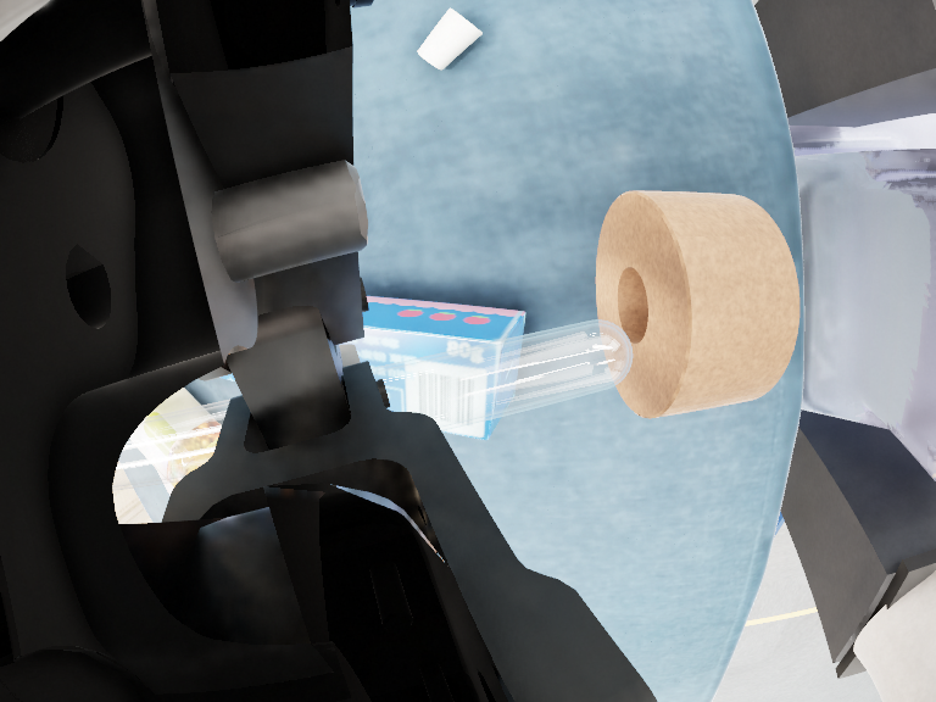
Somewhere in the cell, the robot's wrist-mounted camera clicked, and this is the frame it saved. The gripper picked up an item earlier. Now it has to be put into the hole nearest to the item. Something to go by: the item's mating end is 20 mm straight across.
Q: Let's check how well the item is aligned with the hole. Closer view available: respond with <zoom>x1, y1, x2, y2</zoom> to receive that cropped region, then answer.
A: <zoom>390, 160, 690, 460</zoom>
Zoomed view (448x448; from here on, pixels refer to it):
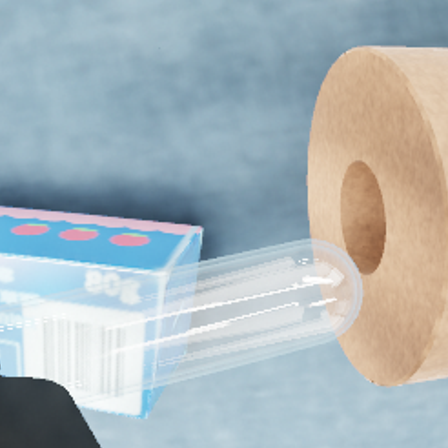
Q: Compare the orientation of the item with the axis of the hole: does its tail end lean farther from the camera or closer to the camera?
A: Closer
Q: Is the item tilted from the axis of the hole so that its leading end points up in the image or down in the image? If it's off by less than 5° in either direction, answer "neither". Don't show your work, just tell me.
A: Up
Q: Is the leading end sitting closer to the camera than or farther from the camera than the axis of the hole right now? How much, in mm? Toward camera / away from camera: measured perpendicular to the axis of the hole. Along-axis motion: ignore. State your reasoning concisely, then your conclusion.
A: Leading end at x=355, y=280, hole at x=361, y=217
Gap along the axis ≈ 1.1 mm
Pushed straight in, it lands at x=360, y=280
Its miss has a component of 6.9 px farther from the camera
Scale that way ≈ 1.99 px/mm
Offset = 6.9 / 1.99 = 3.5 mm
So: Farther, 3.5 mm
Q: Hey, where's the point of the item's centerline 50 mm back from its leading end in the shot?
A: x=104, y=340
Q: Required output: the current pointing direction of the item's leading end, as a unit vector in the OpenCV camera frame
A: [0.97, -0.21, 0.13]
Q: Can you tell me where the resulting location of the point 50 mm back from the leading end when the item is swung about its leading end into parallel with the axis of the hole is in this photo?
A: x=98, y=307
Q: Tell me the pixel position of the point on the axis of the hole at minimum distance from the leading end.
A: x=356, y=218
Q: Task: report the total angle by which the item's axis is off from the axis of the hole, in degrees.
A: 9°
